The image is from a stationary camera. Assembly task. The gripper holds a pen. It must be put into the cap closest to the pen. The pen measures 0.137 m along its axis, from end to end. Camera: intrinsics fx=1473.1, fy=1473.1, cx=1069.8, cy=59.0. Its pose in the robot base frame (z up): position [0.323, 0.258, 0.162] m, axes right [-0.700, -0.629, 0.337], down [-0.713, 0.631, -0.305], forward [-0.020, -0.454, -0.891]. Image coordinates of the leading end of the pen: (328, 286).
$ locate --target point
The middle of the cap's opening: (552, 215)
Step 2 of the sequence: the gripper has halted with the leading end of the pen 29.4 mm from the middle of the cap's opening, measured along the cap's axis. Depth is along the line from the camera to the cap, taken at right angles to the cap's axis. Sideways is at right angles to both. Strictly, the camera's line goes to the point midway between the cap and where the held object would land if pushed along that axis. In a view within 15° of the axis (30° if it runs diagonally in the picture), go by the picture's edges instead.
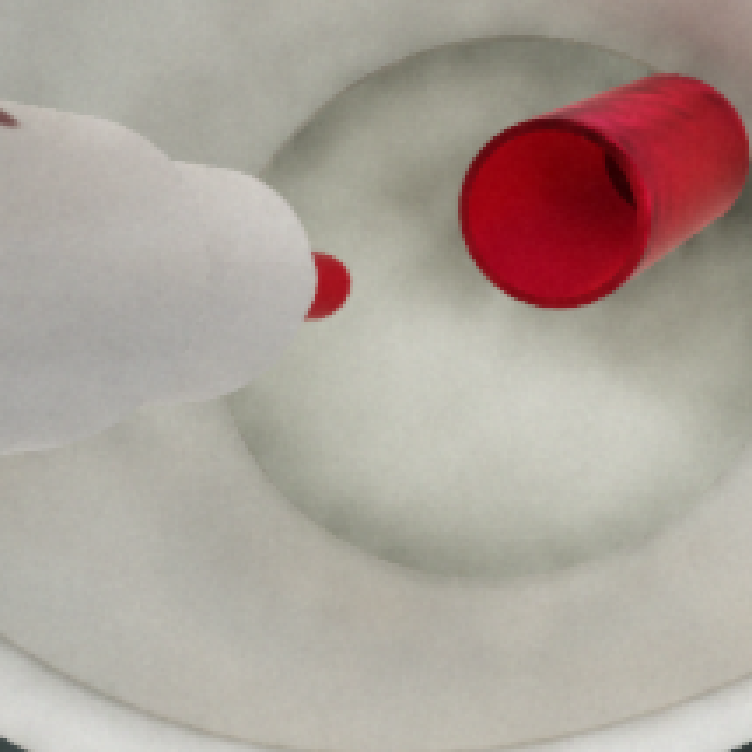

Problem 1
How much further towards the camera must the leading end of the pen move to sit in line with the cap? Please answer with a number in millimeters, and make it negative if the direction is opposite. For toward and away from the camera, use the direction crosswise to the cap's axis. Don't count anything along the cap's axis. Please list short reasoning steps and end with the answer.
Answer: Leading end at (328, 286), cap at (552, 215)
Gap along the axis ≈ 29.4 mm
Pushed straight in, it lands at (528, 193)
Its miss has a component of 11.1 px further from the camera
Scale that way ≈ 12.09 px/mm
Offset = 11.1 / 12.09 = 0.9 mm
=> 0.9
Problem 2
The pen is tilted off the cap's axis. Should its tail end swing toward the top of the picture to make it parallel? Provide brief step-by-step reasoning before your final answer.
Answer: Leading end at (328, 286)
20 mm back along its center line: (106, 280)
If it were straight, that would be at (93, 395)
The difference has a component of 98.3 px toward the top of the picture
At about 21.64 px/mm, that's 98.3 / 21.64 = 4.5 mm
Its tail end leans asin(4.5 / 20) = 13° that way, so its leading end points toward the bottom of the picture
=> No
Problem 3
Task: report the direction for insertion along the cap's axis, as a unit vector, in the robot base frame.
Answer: [0.02, -0.54, -0.84]
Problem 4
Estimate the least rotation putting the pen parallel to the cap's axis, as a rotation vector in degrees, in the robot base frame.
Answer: [-12, -9, 5]
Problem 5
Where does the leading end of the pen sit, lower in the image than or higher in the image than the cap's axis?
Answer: Higher
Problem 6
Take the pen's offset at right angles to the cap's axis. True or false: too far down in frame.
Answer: False
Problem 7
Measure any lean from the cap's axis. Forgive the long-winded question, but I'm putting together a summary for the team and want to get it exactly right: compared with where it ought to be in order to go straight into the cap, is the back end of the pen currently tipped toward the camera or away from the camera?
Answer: Toward
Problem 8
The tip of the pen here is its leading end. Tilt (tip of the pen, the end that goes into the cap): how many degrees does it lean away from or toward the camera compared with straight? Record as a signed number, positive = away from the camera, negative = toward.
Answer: 8°
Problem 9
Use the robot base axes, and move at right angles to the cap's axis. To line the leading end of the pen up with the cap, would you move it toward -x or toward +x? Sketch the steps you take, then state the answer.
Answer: Move toward the bottom of the picture ≈ 2.4 mm, along [-0.95, 0.25, -0.19]
Move further from the camera ≈ -0.9 mm, along [0.32, 0.80, -0.51]
x: 2.4 × -0.95 + -0.9 × 0.32 = -2.6 mm
=> -x
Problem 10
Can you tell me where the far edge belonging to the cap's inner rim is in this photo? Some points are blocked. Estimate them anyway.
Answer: (479, 251)
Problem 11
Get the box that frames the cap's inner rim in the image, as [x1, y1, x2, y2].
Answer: [468, 130, 636, 298]
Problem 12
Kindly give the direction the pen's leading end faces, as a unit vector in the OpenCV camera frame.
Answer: [0.02, 0.17, 0.99]
